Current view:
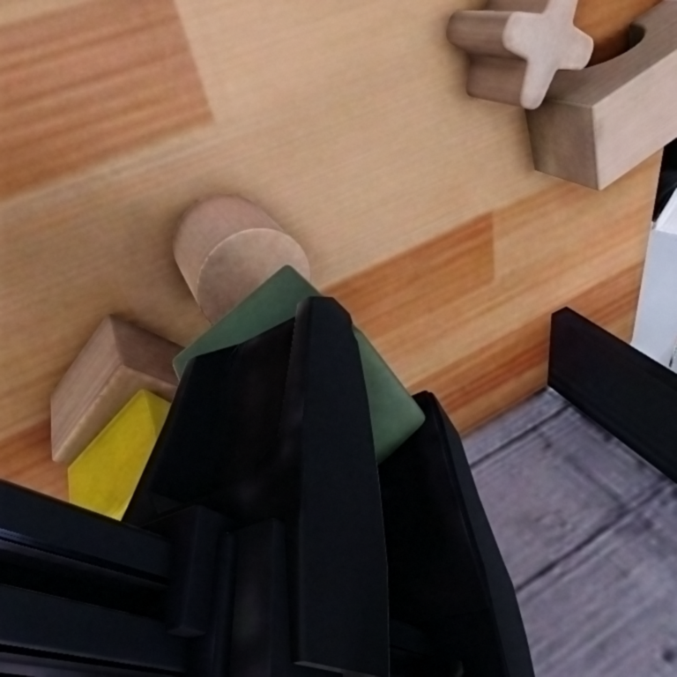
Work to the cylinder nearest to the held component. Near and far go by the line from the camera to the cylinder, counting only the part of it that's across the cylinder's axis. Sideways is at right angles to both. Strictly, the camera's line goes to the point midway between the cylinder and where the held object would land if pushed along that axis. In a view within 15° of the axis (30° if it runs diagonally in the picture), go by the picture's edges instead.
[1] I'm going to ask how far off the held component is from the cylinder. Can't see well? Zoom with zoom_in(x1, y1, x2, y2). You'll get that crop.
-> zoom_in(100, 150, 450, 500)
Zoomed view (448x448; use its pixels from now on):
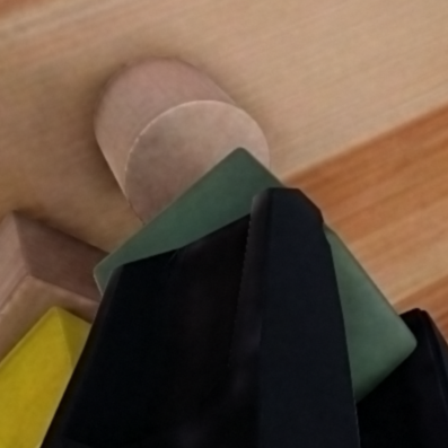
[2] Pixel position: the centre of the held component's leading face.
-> (218, 260)
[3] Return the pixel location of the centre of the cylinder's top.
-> (201, 174)
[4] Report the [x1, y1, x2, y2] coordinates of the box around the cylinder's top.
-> [124, 100, 271, 240]
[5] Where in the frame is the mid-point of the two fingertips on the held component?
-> (286, 295)
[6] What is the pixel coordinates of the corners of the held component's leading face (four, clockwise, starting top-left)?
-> (87, 269), (242, 140), (328, 251), (198, 362)
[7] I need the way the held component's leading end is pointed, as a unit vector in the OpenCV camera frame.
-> [-0.43, -0.47, 0.77]
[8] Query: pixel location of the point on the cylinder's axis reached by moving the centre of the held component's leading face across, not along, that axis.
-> (257, 245)
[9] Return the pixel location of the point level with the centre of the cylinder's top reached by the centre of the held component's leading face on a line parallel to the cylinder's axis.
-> (168, 185)
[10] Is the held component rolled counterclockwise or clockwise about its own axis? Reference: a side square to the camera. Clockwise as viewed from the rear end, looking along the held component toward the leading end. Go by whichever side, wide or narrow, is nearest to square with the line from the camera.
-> counterclockwise
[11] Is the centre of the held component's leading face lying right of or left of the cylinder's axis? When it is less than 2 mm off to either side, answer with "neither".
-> left
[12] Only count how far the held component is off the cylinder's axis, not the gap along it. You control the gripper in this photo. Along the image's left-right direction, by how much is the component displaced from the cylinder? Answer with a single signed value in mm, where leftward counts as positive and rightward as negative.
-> +6.2 mm
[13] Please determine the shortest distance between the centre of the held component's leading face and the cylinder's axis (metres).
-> 0.0066 m
